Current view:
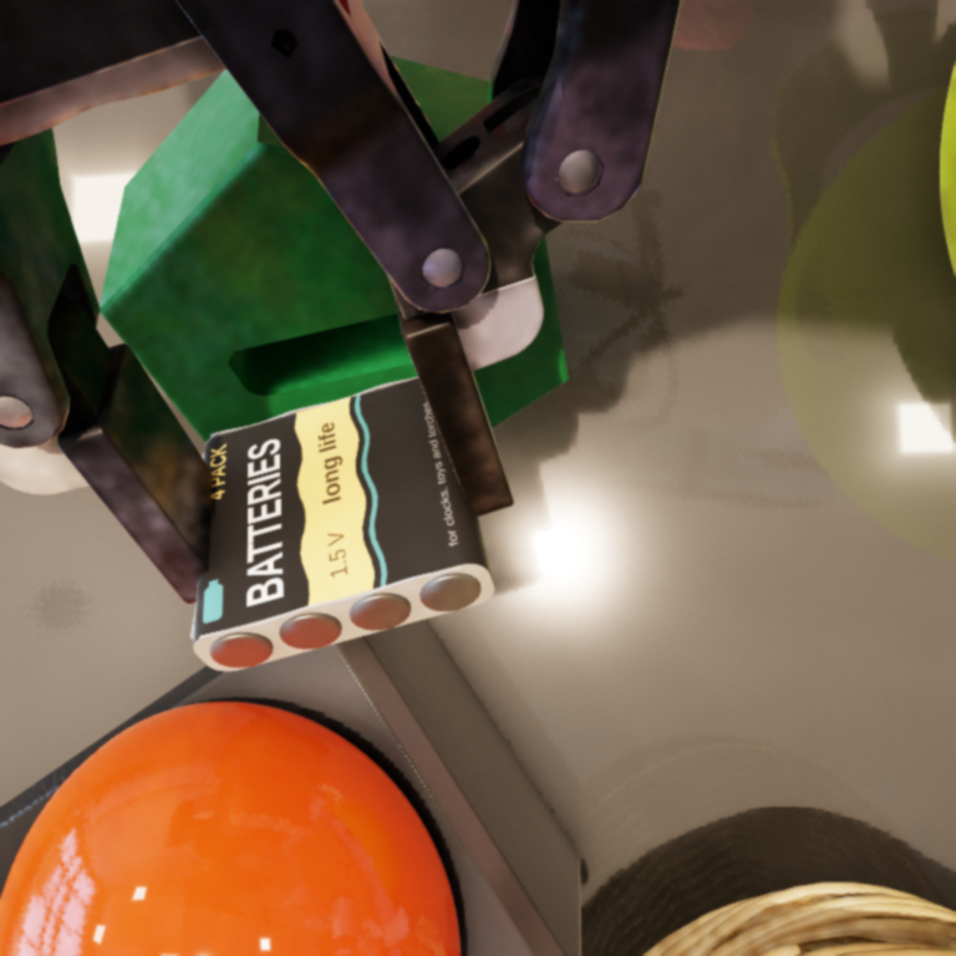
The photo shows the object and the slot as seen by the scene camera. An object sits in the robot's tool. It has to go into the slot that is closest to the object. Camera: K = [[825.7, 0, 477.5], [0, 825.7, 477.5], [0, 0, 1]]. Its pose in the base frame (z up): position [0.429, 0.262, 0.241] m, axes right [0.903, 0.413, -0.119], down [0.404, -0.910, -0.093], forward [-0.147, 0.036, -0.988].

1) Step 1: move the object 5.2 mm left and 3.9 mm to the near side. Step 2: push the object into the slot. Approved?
No. That move goes the wrong way. Swing the object's back end 3° left and 7° to the far side, pivoting on its leading end. Move the object 5.2 mm right and 3.9 mm to the near side. Then push it straight in.
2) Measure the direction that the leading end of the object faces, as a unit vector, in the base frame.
[-0.55, 0.62, -0.56]
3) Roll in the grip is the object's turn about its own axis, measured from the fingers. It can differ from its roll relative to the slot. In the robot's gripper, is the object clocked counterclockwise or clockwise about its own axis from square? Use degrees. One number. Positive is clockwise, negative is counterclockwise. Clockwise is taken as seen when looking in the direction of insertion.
0
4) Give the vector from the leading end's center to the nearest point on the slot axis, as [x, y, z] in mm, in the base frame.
[4.4, 4.4, 1.9]
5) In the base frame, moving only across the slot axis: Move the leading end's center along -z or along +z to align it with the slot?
+z
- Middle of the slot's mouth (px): (355, 350)
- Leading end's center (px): (328, 422)
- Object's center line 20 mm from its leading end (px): (335, 505)
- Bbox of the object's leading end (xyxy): [196, 365, 454, 475]
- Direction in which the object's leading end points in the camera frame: [-0.18, -0.74, 0.65]
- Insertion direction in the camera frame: [-0.11, -0.81, 0.57]
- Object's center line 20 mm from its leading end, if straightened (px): (329, 514)
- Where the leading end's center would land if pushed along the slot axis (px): (327, 365)
